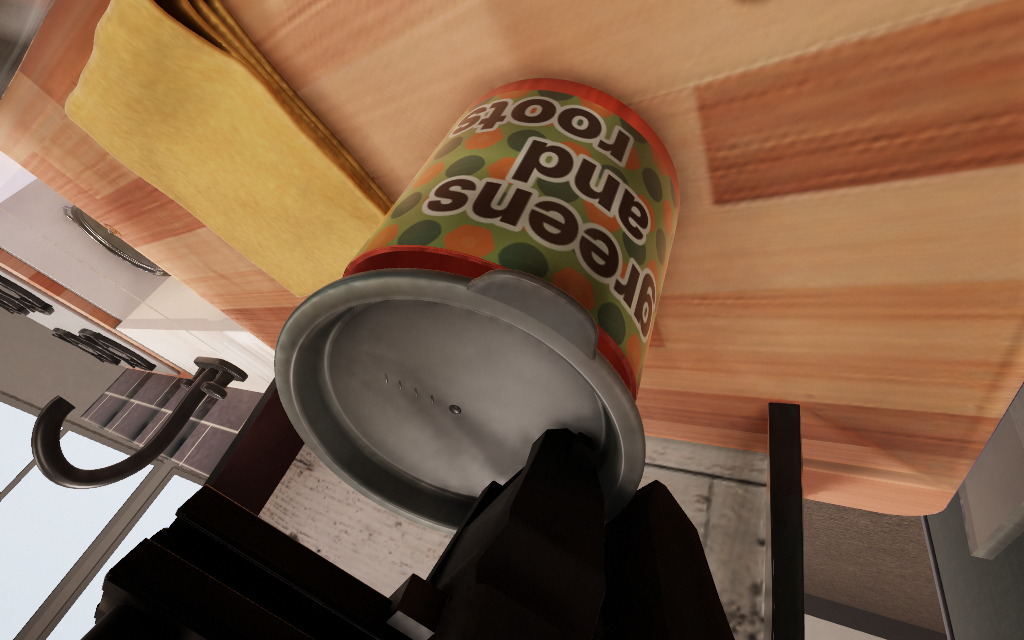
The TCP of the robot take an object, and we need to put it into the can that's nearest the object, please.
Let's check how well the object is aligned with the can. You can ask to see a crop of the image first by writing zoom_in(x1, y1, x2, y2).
zoom_in(240, 120, 760, 640)
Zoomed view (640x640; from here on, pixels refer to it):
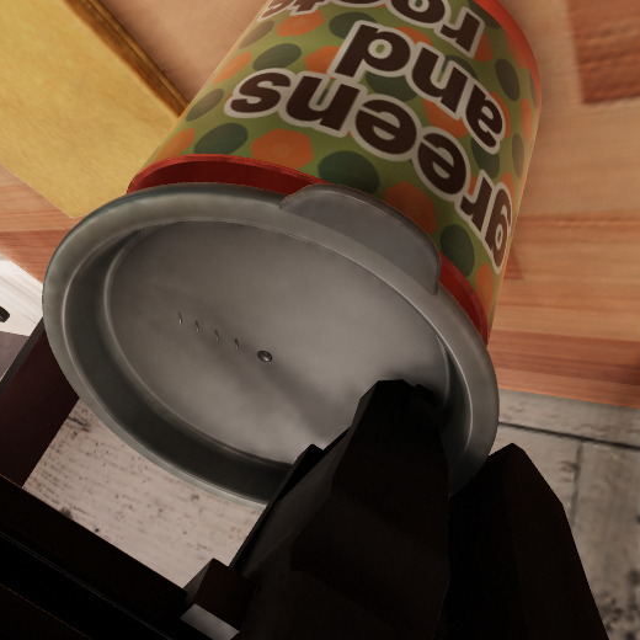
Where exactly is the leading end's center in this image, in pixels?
(271,359)
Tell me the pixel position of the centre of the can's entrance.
(297,294)
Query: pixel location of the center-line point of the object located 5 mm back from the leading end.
(260,385)
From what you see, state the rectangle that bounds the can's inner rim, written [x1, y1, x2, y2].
[131, 161, 482, 381]
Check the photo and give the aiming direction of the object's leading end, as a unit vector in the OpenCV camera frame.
[0.23, -0.57, 0.79]
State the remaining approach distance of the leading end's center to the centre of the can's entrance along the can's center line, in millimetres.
13.0 mm
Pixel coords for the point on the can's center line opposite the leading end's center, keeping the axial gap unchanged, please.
(265,362)
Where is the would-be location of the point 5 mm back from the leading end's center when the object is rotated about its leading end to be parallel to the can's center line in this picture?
(257,390)
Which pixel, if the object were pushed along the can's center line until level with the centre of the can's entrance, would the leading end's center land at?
(303,289)
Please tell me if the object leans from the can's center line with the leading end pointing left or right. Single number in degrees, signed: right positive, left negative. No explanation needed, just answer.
-0.8
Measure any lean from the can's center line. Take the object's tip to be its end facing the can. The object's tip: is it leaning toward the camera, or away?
away
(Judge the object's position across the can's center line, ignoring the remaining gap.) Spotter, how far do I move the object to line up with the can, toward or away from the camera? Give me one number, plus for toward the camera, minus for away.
-2.7 mm
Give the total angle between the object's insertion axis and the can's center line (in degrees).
21.1
